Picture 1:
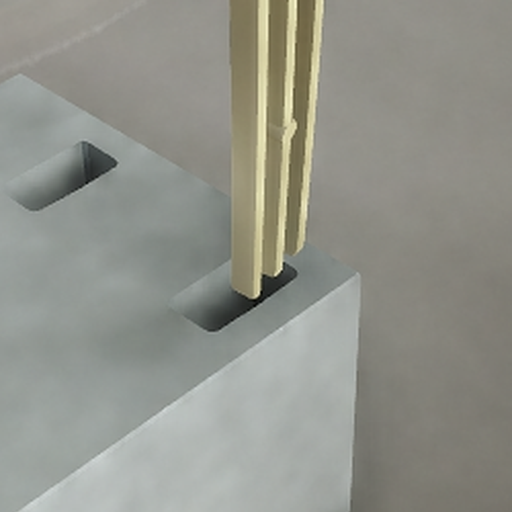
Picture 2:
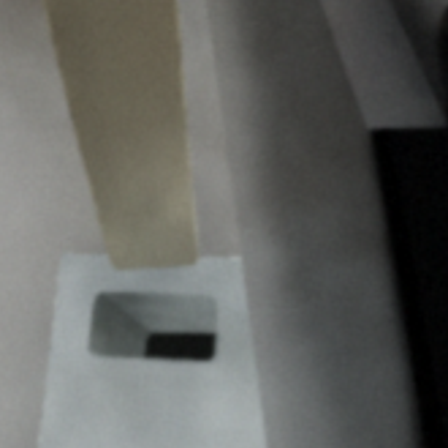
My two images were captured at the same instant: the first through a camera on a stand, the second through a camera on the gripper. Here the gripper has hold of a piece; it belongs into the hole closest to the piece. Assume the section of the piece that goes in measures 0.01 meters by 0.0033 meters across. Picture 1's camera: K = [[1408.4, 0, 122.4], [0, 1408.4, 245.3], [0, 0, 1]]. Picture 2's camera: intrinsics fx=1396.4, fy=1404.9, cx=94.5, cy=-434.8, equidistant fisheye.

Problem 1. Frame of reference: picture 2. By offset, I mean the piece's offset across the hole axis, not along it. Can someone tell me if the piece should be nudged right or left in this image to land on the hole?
It should be nudged left.

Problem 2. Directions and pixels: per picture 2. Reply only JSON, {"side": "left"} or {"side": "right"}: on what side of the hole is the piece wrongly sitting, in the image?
{"side": "right"}

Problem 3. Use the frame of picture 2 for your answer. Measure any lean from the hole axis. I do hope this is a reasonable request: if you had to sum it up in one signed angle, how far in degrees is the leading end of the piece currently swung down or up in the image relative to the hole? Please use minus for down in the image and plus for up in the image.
-9°

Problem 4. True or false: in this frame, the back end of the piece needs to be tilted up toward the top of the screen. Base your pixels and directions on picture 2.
False

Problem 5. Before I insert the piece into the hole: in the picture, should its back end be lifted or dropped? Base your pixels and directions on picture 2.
Dropped

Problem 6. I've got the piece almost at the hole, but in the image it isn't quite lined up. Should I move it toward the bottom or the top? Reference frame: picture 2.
bottom

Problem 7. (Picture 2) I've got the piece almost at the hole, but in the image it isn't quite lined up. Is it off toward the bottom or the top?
top

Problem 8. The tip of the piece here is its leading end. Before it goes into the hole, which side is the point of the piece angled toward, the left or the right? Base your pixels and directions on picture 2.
It's angled toward the left.

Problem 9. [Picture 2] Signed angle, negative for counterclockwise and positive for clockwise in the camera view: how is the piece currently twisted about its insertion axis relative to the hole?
-8°

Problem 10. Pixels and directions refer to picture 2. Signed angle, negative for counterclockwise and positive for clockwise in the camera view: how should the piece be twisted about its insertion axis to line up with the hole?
8°
